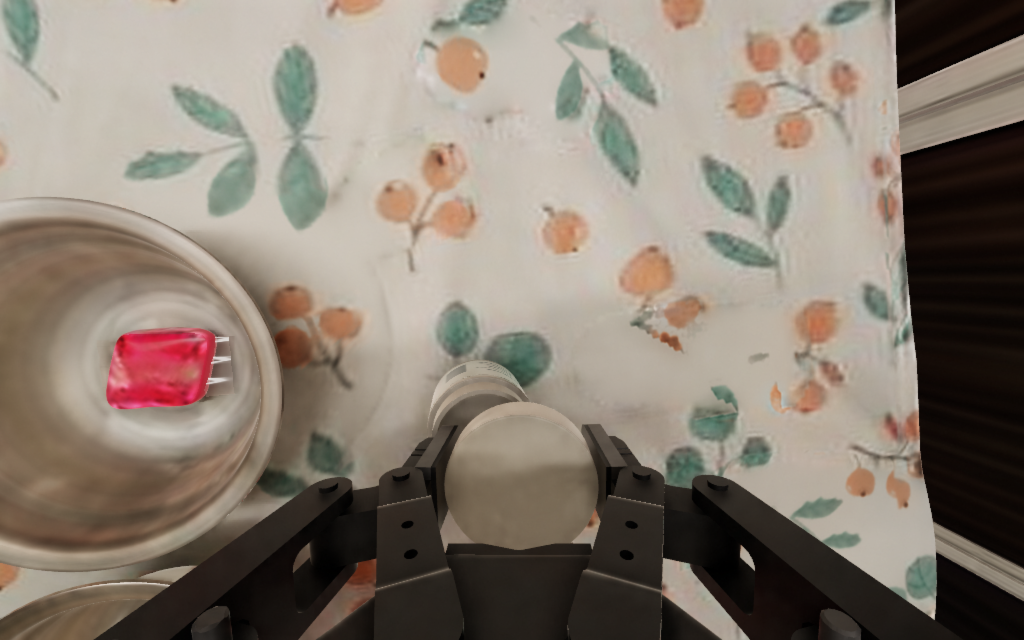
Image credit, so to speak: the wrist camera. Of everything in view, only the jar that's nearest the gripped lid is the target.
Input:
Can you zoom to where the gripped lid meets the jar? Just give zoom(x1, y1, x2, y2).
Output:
zoom(370, 310, 630, 570)
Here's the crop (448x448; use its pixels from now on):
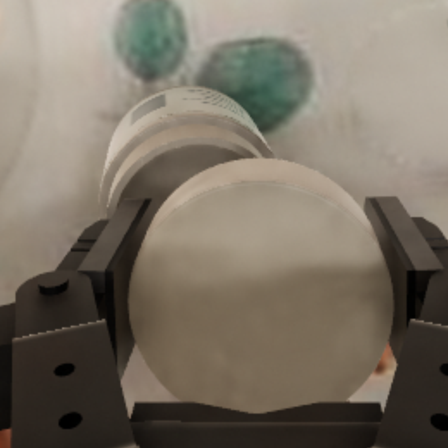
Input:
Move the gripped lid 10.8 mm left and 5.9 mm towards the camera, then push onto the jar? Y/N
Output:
No. Swing the gripped lid's tail end 10° right, pivoting on its leading end. Then make that move, and push it straight on.
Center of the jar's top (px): (197, 225)
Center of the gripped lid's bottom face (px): (260, 275)
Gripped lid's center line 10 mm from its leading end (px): (260, 301)
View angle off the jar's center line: 24°
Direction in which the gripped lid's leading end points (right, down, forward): [0.03, -0.12, 0.99]
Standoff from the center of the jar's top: 19.4 mm
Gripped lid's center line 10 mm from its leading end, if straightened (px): (269, 300)
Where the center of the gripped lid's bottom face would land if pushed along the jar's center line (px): (246, 234)
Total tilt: 10°
